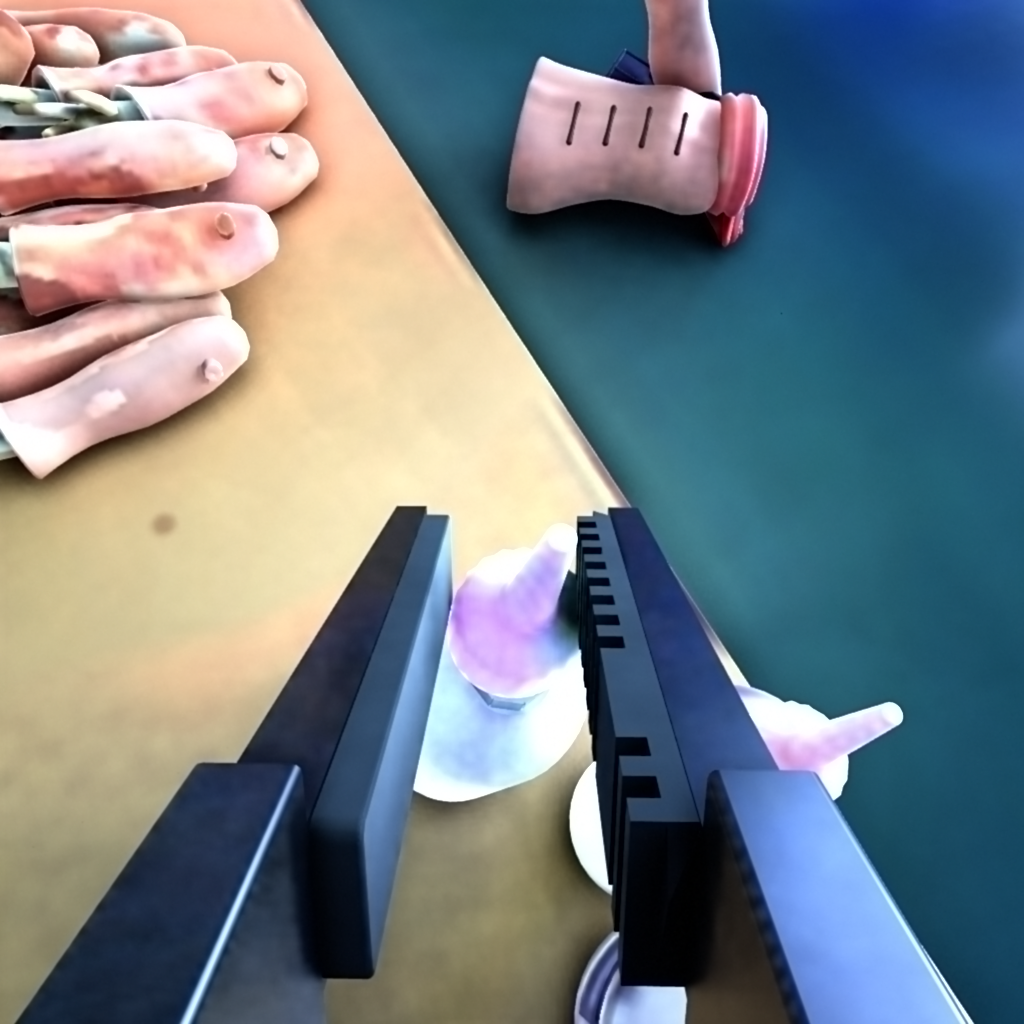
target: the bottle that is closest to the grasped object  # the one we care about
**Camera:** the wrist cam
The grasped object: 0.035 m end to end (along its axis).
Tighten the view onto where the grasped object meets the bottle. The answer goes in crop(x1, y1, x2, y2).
crop(300, 470, 640, 810)
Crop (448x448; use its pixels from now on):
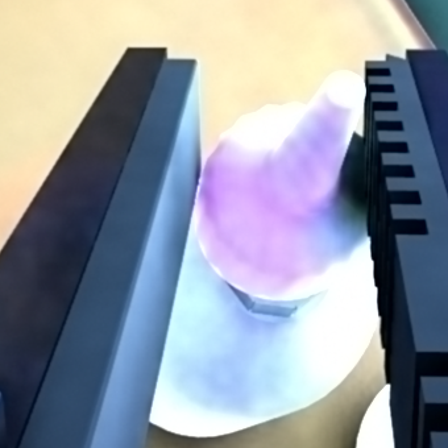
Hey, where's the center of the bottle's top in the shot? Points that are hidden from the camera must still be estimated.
(280, 254)
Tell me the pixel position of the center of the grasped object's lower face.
(278, 216)
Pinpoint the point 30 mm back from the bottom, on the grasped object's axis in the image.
(327, 111)
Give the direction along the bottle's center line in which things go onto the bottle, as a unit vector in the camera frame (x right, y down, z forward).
[-0.10, 0.40, 0.91]
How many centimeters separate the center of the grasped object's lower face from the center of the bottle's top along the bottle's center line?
Unclear when looking along the axis: probably 1.2 to 2.5 cm. A look from the side would settle it.
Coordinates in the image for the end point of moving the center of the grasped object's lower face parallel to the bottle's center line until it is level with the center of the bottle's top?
(258, 267)
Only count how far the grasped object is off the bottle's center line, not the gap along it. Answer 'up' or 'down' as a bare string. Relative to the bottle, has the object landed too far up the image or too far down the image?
down
